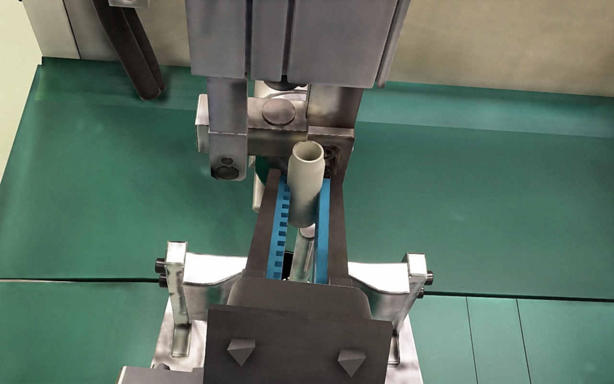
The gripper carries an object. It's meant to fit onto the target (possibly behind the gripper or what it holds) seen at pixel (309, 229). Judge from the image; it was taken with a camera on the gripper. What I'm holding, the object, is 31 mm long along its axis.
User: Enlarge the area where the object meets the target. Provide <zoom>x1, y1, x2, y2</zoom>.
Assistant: <zoom>220, 140, 350, 270</zoom>
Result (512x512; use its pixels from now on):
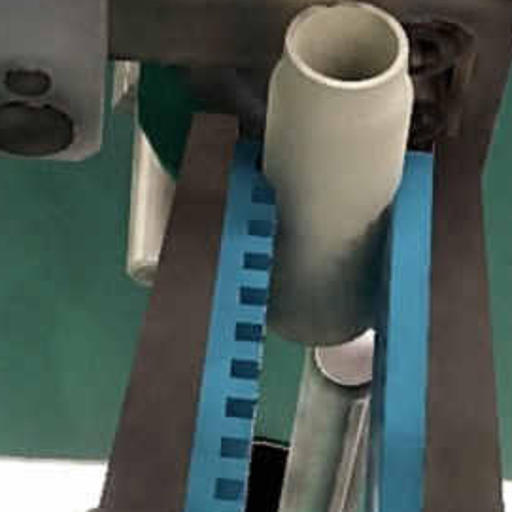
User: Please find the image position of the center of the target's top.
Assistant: (350,352)
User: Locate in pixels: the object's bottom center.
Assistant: (316,299)
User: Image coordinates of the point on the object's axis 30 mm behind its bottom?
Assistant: (346,48)
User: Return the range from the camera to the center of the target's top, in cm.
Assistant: 20.8 cm
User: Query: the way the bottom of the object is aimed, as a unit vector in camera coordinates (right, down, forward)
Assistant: [-0.08, 0.65, 0.75]
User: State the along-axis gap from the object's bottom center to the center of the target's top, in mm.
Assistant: 6 mm
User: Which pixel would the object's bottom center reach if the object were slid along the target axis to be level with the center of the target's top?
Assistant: (310,331)
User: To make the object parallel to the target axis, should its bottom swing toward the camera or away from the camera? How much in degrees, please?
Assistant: away, 9 deg
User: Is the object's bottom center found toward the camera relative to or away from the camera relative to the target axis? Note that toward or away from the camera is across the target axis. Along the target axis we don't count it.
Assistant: away
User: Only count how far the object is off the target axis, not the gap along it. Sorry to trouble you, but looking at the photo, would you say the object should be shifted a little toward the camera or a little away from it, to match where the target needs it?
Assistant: toward
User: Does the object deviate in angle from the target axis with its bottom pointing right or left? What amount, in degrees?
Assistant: right, 2 deg
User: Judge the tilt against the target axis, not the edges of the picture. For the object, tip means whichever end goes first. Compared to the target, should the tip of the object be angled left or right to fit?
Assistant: Left.
